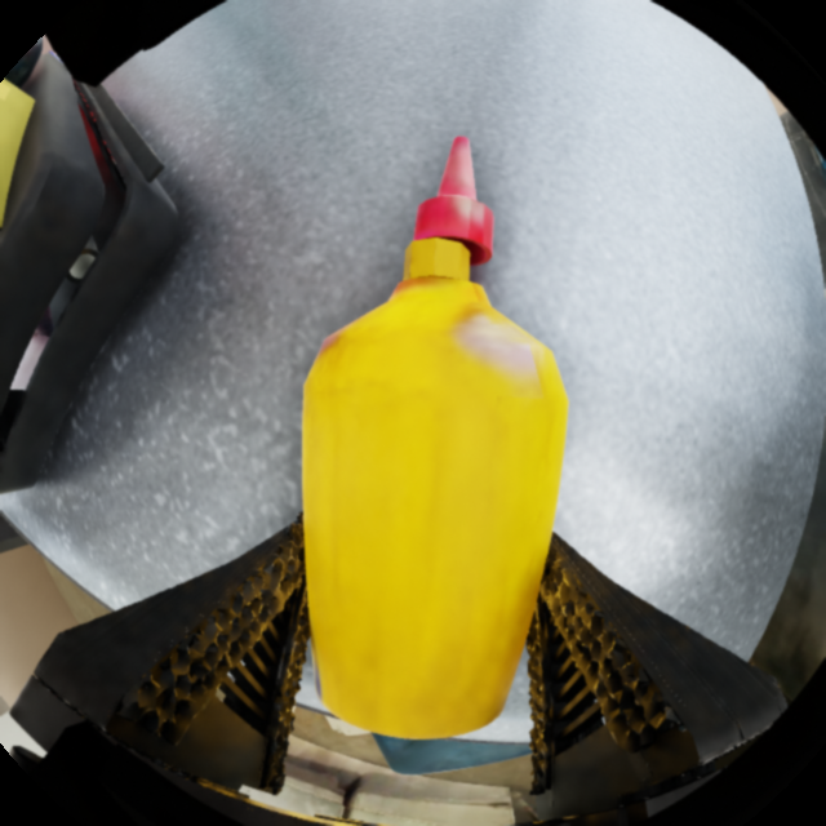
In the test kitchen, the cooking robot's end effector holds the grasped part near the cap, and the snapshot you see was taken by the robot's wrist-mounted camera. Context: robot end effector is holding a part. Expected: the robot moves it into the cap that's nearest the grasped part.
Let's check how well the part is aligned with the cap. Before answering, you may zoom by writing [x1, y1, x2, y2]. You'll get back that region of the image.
[250, 150, 590, 490]
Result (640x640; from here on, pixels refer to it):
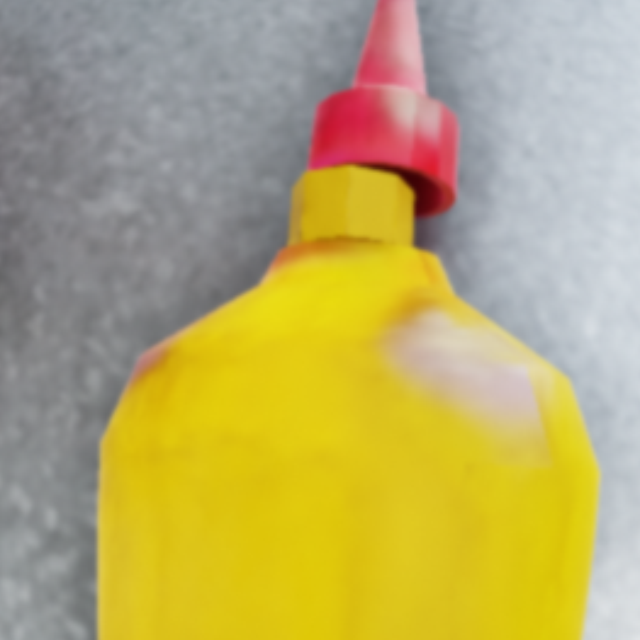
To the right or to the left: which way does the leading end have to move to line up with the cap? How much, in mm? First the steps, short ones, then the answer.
Leading end at [353, 189], cap at [380, 192]
Gap along the axis ≈ 1.4 mm
Pushed straight in, it lands at [354, 179]
Its miss has a component of 27.4 px to the left
Scale that way ≈ 7.78 px/mm
Offset = 27.4 / 7.78 = 3.5 mm
Final answer: Right, 3.5 mm
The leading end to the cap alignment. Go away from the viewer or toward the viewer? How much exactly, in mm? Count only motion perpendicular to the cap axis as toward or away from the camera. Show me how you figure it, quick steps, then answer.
Leading end at [353, 189], cap at [380, 192]
Gap along the axis ≈ 1.4 mm
Pushed straight in, it lands at [354, 179]
Its miss has a component of 9.1 px toward the viewer
Scale that way ≈ 3.11 px/mm
Offset = 9.1 / 3.11 = 2.9 mm
Final answer: Away, 2.9 mm
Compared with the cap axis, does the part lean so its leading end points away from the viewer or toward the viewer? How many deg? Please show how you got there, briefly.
Leading end at [353, 189]
50 mm back along its center line: [327, 586]
If it were straight, that would be at [302, 585]
The difference has a component of 1.7 px away from the viewer
At about 1.31 px/mm, that's 1.7 / 1.31 = 1.3 mm
Its tail end leans asin(1.3 / 50) = 1° that way, so its leading end points toward the viewer
Final answer: Toward, 1 degree
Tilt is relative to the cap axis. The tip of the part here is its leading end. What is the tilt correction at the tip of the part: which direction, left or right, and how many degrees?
Right, 3°
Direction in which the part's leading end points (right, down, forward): [0.07, -1.00, -0.05]
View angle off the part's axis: 67 degrees
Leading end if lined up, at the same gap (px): [379, 201]
